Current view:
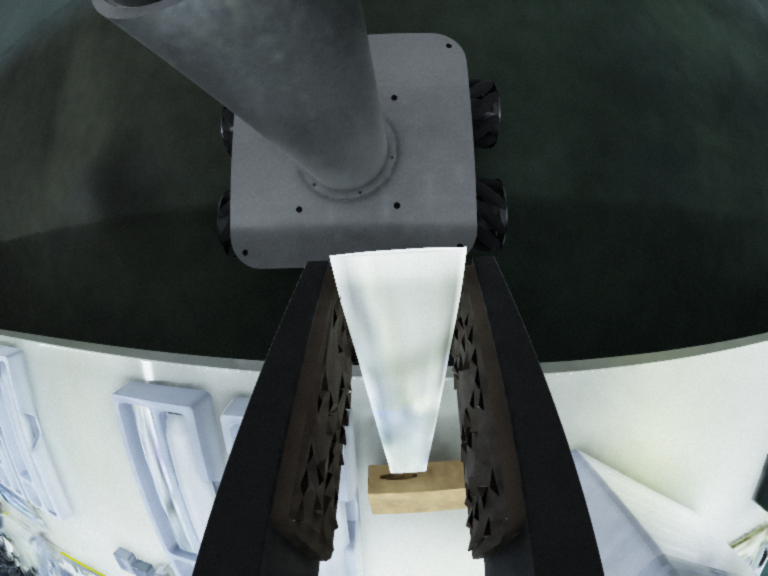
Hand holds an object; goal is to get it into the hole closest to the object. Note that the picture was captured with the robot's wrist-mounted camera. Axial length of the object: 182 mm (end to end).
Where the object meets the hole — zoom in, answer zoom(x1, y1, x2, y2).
zoom(340, 350, 480, 490)
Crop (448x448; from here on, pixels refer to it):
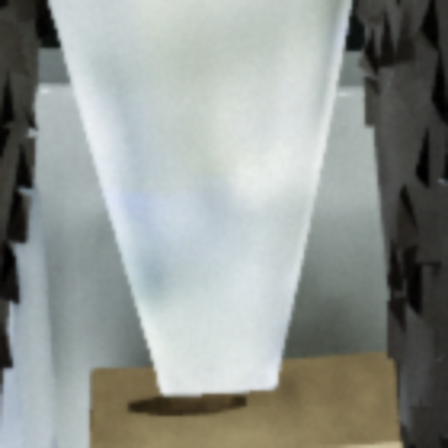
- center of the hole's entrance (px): (187,404)
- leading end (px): (218,390)
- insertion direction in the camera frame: [0.06, 0.84, 0.54]
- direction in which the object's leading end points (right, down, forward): [0.07, 0.63, 0.77]
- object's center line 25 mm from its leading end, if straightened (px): (217,324)
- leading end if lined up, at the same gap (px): (186,390)
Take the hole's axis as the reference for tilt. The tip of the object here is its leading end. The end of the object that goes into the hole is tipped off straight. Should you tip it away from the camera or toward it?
toward
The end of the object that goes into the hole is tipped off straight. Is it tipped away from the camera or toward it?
away
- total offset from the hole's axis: 6 mm
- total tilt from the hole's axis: 18°
